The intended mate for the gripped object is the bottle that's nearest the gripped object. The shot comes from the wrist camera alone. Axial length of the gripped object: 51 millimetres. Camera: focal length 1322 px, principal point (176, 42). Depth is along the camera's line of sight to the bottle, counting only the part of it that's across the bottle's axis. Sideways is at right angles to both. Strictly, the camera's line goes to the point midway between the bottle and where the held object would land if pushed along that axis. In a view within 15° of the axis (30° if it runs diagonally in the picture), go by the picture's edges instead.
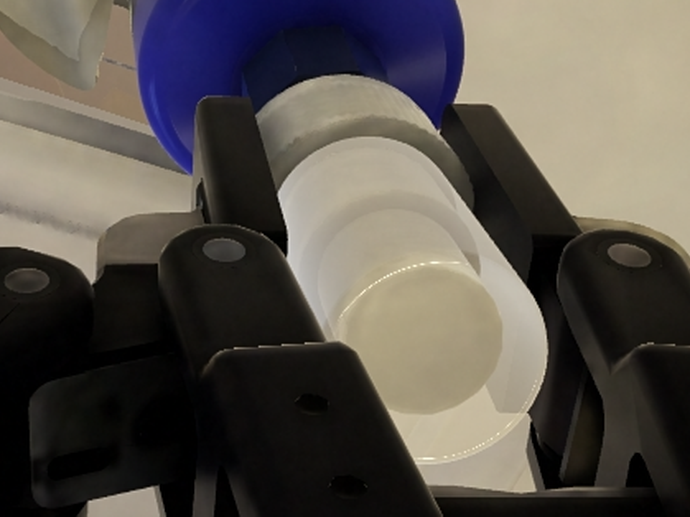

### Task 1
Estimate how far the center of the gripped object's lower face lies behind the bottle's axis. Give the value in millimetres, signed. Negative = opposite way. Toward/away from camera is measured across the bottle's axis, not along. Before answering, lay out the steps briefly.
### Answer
Leading end at (337, 177), bottle at (328, 137)
Gap along the axis ≈ 14.5 mm
Pushed straight on, it lands at (317, 121)
Its miss has a component of 19.1 px toward the viewer
Scale that way ≈ 6.06 px/mm
Offset = 19.1 / 6.06 = 3.2 mm
Answer: -3.2
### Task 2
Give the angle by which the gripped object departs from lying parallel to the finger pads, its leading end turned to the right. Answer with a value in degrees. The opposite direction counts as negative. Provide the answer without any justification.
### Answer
0
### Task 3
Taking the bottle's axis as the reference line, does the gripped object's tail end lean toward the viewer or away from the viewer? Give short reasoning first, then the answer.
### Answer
Leading end at (337, 177)
50 mm back along its center line: (432, 358)
If it were straight, that would be at (440, 459)
The difference has a component of 88.0 px toward the viewer
At about 7.88 px/mm, that's 88.0 / 7.88 = 11.2 mm
Its tail end leans asin(11.2 / 50) = 13° that way, so its leading end points away from the viewer
Answer: Toward
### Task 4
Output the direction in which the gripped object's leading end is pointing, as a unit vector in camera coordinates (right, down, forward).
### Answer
[-0.06, -0.24, 0.97]
